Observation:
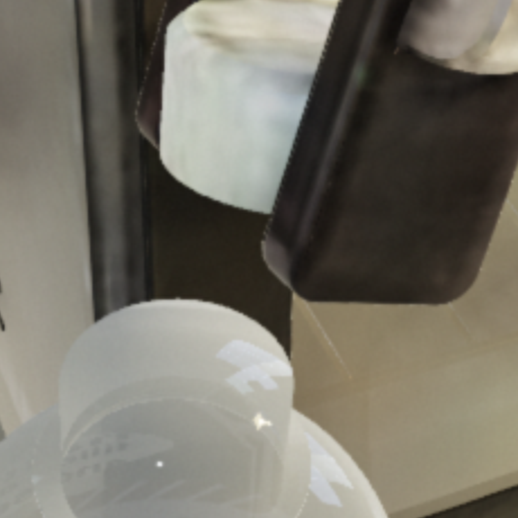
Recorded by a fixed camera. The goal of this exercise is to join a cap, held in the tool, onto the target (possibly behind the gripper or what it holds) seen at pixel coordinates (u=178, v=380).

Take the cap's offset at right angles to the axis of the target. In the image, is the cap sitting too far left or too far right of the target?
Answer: Right

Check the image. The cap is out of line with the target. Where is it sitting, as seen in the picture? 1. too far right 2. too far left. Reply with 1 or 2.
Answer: 1

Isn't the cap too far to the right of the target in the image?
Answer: Yes

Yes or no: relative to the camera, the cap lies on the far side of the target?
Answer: Yes

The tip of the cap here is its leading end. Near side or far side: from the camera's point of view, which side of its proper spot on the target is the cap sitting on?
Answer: Far side

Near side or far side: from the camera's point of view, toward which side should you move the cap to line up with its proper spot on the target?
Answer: Near side

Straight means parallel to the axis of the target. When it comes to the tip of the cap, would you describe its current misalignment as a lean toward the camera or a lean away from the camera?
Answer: Toward

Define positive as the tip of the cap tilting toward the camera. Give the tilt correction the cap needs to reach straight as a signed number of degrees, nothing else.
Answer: -15

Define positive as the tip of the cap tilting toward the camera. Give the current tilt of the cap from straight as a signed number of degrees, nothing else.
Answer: 15
